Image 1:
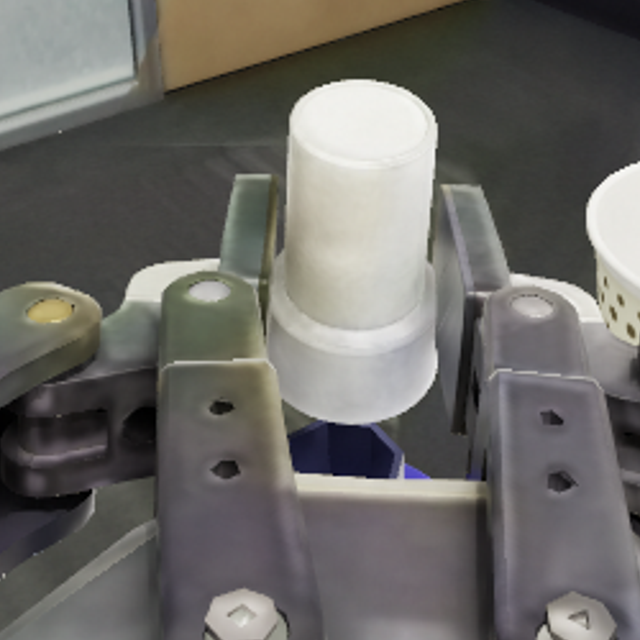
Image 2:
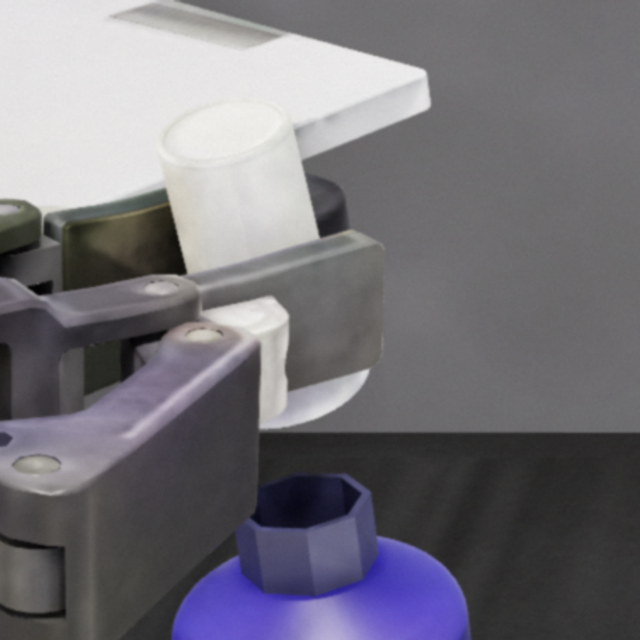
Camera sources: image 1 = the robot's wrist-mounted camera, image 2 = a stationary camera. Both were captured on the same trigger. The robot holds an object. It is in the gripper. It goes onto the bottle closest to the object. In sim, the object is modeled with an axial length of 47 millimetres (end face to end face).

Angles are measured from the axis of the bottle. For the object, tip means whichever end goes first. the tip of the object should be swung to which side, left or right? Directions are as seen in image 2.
left
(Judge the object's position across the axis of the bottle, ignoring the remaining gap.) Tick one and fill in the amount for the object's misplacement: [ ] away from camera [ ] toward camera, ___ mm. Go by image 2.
Toward camera, 3 mm
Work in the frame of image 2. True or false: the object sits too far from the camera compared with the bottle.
False
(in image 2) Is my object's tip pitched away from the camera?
Yes.
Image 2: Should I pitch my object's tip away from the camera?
No.
